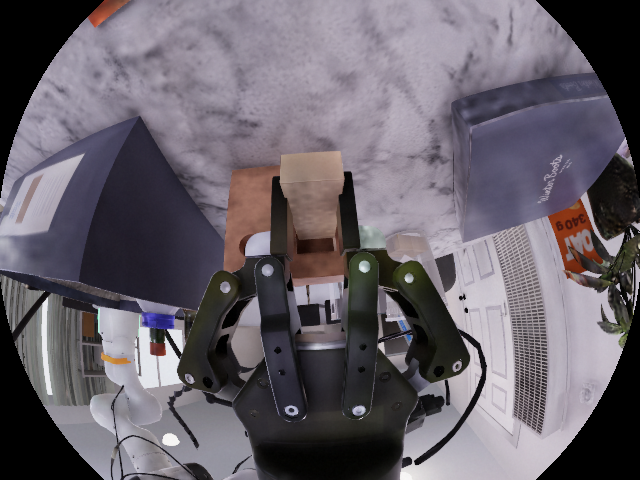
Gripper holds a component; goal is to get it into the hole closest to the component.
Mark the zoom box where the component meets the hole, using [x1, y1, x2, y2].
[240, 120, 420, 300]
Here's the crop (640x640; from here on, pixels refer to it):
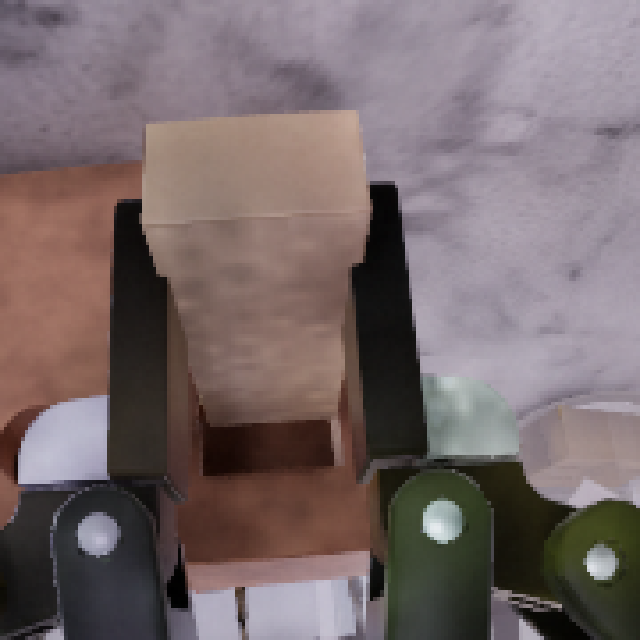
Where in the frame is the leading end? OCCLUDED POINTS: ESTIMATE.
[270, 387]
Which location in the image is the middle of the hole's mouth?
[269, 429]
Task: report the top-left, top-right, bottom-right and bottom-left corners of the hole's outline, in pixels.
[196, 393], [334, 383], [345, 465], [201, 477]
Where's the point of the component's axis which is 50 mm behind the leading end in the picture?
[261, 268]
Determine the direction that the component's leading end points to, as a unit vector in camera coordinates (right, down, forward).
[0.01, 0.29, 0.96]
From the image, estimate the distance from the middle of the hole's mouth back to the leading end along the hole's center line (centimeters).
0.36 cm
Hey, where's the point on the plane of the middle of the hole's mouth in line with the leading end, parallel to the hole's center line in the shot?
[270, 395]
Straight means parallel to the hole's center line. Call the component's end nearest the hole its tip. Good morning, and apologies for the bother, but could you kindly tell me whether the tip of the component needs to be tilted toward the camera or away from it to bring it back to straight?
Toward
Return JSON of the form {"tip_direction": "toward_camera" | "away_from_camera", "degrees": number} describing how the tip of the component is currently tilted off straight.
{"tip_direction": "away_from_camera", "degrees": 5}
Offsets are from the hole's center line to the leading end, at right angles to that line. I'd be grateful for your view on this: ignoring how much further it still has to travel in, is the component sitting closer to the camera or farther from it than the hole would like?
farther
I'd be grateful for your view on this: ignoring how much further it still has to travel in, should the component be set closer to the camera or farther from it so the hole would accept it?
closer
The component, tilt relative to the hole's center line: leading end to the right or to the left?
Right
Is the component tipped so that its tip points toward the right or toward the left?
Its tip points toward the right.
